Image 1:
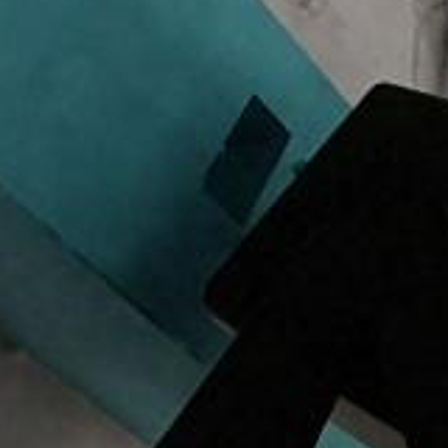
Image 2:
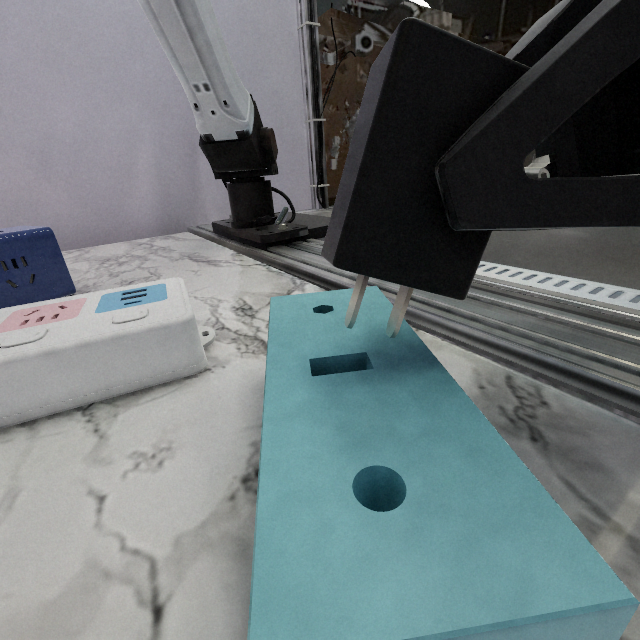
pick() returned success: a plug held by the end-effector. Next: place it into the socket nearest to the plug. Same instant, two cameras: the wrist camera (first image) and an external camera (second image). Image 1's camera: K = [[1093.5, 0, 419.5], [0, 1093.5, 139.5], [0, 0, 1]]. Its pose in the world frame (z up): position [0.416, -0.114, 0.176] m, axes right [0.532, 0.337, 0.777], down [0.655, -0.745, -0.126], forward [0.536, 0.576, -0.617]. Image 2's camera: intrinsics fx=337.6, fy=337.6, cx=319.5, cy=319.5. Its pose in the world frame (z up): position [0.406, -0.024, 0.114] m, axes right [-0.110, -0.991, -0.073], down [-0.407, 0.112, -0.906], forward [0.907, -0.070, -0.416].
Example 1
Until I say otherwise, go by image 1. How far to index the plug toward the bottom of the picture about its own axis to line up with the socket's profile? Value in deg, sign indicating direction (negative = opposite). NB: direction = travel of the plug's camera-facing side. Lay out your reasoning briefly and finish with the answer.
Across its leading end, its midline runs from (235, 251) to (303, 169)
Matched to the socket, that would run from (234, 250) to (303, 170)
So it's rolled about 1° toward the bottom of the picture
Final answer: -1

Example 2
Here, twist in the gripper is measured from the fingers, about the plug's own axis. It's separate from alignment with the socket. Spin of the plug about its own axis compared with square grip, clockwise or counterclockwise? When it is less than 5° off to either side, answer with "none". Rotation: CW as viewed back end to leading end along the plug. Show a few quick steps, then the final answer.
Across its leading end, its midline runs from (235, 251) to (303, 169)
Square in the fingers, that would run from (234, 250) to (304, 170)
So it's rolled about 1° counterclockwise
Final answer: none

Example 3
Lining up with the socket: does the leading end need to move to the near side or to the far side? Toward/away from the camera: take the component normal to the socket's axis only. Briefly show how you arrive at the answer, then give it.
Image 1: leading end at (269, 209), socket at (248, 159)
Image 2: leading end at (369, 331), socket at (340, 363)
Let g be the gap along the axis, d the offset away from image 1's camera, and s the offset downward in image 1
s ≈ 7.3 mm
In image 1 it looks 1.7 mm out along the axis: 0.68 g + 0.73 d - 0.03 s = 1.7
In image 2 it looks 8.5 mm across the axis (right is positive): -0.8 d + 0.6 s = 8.5
Solving: g = 8.4 mm, d = -5.1 mm
Final answer: Far side

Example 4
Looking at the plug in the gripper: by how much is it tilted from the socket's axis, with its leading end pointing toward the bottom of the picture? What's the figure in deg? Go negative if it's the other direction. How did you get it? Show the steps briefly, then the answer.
Leading end at (269, 209)
10 mm back along its center line: (315, 230)
If it were straight, that would be at (324, 202)
The difference has a component of 25.9 px toward the bottom of the picture
At about 7.96 px/mm, that's 25.9 / 7.96 = 3.3 mm
Its back end leans asin(3.3 / 10) = 19° that way, so its leading end points toward the top of the picture
Final answer: -19

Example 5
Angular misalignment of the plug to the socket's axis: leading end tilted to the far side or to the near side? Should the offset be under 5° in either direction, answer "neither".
Far side

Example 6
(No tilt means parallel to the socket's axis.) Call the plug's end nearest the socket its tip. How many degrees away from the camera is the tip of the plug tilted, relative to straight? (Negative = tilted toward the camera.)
10°
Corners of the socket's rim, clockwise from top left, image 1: (253, 92), (292, 135), (242, 227), (199, 185)
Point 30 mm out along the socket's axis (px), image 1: (413, 130)
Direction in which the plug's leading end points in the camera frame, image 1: [-0.67, -0.22, 0.71]
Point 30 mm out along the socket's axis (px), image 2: (334, 260)
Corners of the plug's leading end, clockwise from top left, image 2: (343, 323), (389, 333), (395, 340), (347, 329)
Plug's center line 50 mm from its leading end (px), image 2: (431, 141)
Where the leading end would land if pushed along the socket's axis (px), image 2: (369, 357)
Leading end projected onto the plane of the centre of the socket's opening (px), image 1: (227, 215)

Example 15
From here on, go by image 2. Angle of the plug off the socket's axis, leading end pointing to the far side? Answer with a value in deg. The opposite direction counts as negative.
-11

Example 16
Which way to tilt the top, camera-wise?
Toward the camera.
